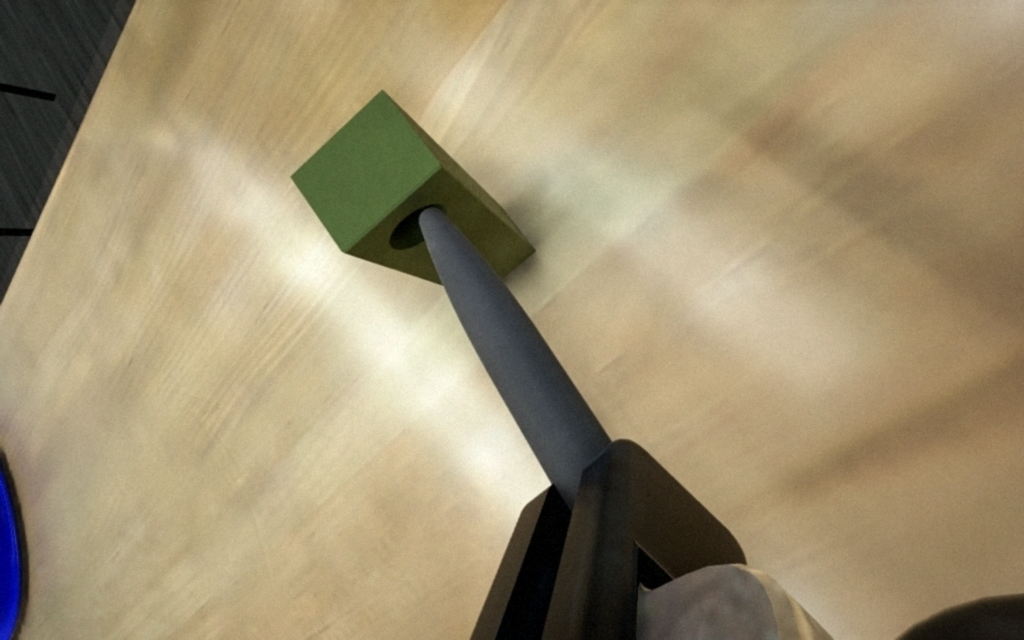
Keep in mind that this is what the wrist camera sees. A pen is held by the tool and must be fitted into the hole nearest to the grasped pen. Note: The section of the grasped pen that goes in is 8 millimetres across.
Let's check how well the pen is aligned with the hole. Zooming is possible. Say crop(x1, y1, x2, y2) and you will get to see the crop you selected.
crop(350, 70, 640, 360)
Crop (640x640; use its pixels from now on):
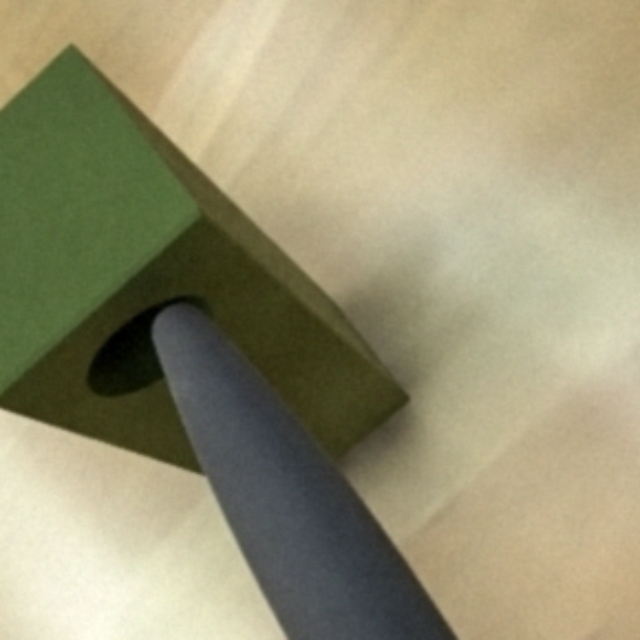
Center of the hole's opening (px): (151, 347)
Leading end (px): (173, 319)
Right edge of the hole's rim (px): (211, 303)
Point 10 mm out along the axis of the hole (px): (214, 433)
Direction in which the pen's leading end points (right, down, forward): [-0.49, -0.74, 0.46]
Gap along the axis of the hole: 2.7 mm
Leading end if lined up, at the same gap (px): (168, 370)
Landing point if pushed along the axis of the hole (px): (155, 295)
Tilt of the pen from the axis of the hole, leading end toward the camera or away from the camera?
Away
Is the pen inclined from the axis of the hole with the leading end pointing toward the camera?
No
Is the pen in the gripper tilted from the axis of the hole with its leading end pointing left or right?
Right
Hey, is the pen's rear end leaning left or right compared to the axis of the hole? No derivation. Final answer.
Left
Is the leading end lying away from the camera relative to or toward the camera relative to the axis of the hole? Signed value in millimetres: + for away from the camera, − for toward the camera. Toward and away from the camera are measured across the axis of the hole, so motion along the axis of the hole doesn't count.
-7.4
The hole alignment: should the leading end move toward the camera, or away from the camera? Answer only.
Away
